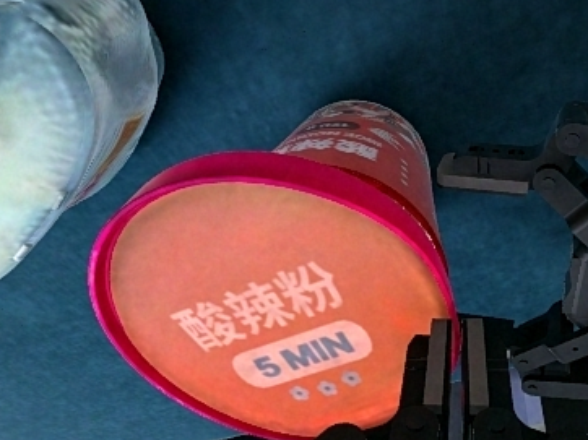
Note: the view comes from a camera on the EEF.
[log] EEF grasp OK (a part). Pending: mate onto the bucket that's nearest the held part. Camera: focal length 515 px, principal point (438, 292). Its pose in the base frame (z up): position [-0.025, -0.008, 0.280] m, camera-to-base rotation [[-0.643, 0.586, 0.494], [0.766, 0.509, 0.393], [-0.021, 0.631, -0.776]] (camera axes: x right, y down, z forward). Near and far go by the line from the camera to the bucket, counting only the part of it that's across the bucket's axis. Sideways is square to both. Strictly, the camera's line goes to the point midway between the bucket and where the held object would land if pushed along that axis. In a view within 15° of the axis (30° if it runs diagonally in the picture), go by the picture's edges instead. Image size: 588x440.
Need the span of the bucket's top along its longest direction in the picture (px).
258 px
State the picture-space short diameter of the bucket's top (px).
197 px
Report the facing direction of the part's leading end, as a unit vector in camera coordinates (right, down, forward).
[0.02, -0.62, 0.79]
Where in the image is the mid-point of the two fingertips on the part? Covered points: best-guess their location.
(456, 353)
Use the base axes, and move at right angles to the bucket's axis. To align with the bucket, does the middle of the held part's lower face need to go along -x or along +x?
+x
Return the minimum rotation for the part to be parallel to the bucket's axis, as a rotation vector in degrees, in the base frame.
[-1, 1, 0]
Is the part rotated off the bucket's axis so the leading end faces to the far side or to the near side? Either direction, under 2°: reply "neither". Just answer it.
neither
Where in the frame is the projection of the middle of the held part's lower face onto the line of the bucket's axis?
(303, 351)
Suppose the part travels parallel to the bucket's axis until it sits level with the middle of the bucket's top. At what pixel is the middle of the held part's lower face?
(314, 249)
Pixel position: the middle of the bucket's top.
(324, 285)
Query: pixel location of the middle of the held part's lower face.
(291, 313)
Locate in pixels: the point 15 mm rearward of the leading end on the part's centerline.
(279, 342)
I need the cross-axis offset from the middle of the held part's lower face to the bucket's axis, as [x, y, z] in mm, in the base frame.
[13.7, 13.4, 0.0]
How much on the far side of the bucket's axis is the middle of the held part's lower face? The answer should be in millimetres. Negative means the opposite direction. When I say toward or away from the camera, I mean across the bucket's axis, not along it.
-17.0
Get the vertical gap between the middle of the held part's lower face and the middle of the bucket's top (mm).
40.2 mm
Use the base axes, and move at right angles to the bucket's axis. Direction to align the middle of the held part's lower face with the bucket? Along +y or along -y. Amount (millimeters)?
+y, 13.4 mm
